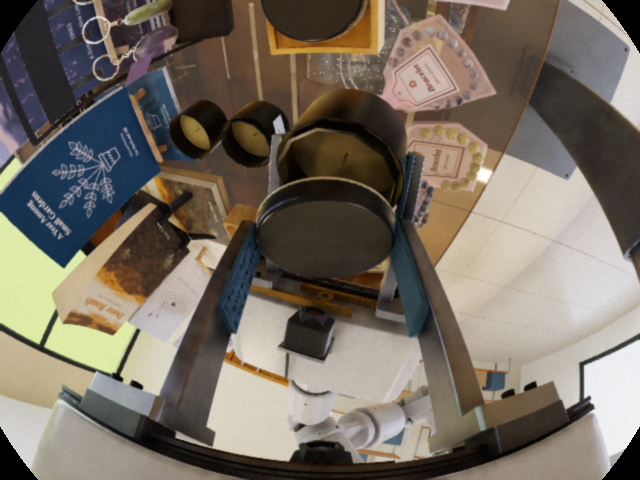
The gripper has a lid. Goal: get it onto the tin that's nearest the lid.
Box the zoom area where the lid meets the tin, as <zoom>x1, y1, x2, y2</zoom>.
<zoom>150, 100, 420, 370</zoom>
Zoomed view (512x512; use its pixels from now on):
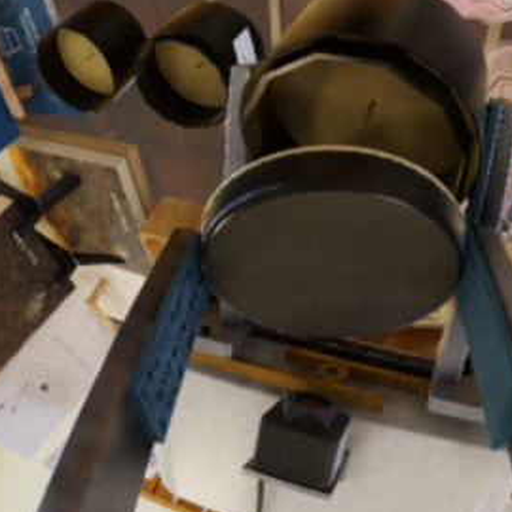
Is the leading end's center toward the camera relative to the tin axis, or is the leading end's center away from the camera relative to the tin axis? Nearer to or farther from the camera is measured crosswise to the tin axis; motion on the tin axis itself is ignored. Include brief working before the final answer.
Leading end at [333, 245], tin at [349, 159]
Gap along the axis ≈ 13.9 mm
Pushed straight on, it lands at [347, 207]
Its miss has a component of 45.4 px away from the camera
Scale that way ≈ 2.69 px/mm
Offset = 45.4 / 2.69 = 16.9 mm
Answer: away
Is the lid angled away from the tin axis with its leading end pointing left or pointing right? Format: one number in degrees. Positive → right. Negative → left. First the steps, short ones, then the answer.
Leading end at [333, 245]
10 mm back along its center line: [332, 278]
If it were straight, that would be at [322, 276]
The difference has a component of 10.5 px right
At about 4.1 px/mm, that's 10.5 / 4.1 = 2.6 mm
Its rear end leans asin(2.6 / 10) = 15° that way, so its leading end points left
Answer: -15
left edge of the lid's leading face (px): [202, 224]
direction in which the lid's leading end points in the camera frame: [0.03, -0.81, 0.58]
